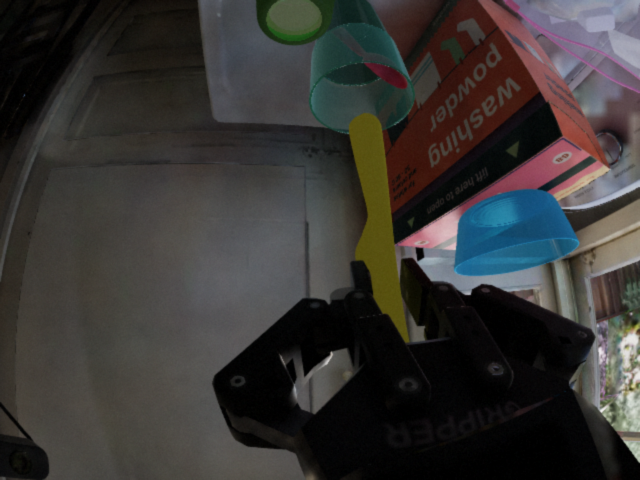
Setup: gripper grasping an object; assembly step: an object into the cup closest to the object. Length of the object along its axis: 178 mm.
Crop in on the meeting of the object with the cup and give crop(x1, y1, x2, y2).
crop(280, 0, 480, 200)
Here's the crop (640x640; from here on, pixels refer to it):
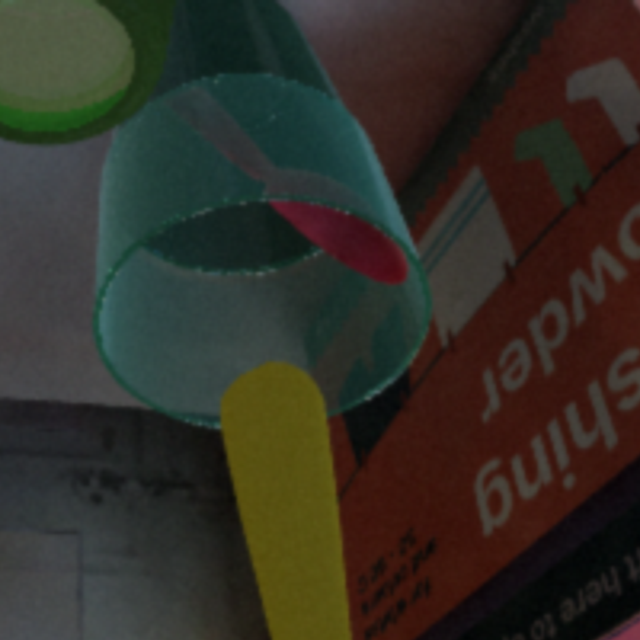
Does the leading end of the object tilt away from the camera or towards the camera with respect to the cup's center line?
Away
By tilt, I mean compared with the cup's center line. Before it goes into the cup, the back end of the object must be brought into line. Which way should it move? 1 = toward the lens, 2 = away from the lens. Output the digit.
2
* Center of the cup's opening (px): [264, 325]
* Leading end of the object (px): [271, 364]
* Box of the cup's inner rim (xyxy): [100, 198, 424, 426]
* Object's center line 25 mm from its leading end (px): [282, 436]
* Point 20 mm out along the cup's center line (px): [273, 381]
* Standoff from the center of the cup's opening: 14.3 mm
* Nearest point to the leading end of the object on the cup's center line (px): [270, 364]
